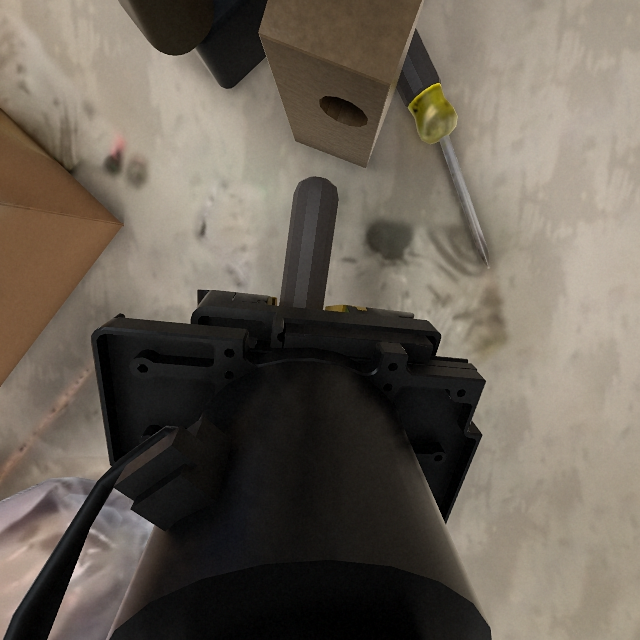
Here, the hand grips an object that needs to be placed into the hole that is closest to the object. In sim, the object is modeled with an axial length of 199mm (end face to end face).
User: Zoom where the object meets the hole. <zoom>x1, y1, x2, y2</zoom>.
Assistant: <zoom>200, 90, 470, 360</zoom>
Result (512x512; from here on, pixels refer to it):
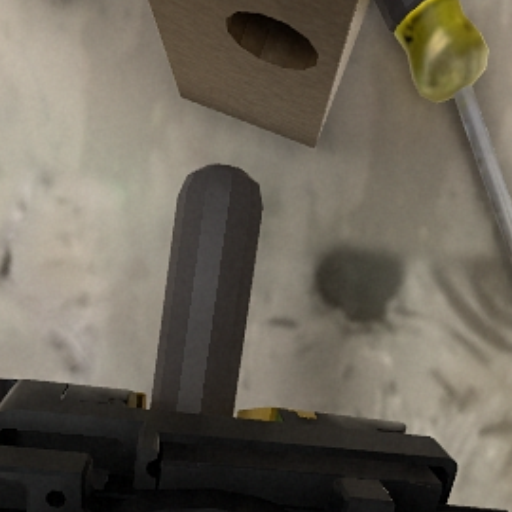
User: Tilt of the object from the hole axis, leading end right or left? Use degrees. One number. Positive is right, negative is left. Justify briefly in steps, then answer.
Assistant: Leading end at [224, 170]
50 mm back along its center line: [202, 355]
If it were straight, that would be at [163, 345]
The difference has a component of 40.0 px right
At about 3.57 px/mm, that's 40.0 / 3.57 = 11.2 mm
Its back end leans asin(11.2 / 50) = 13° that way, so its leading end points left
So: -13
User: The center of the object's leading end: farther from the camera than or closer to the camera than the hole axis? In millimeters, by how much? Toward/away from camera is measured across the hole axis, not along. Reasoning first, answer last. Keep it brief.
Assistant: Leading end at [224, 170], hole at [271, 42]
Gap along the axis ≈ 32.0 mm
Pushed straight in, it lands at [267, 48]
Its miss has a component of 7.5 px farther from the camera
Scale that way ≈ 1.68 px/mm
Offset = 7.5 / 1.68 = 4.5 mm
So: farther, 4.5 mm
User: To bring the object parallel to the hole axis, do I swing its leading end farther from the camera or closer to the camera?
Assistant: closer
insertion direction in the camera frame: [0.35, -0.92, -0.18]
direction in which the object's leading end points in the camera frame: [0.12, -0.99, -0.11]
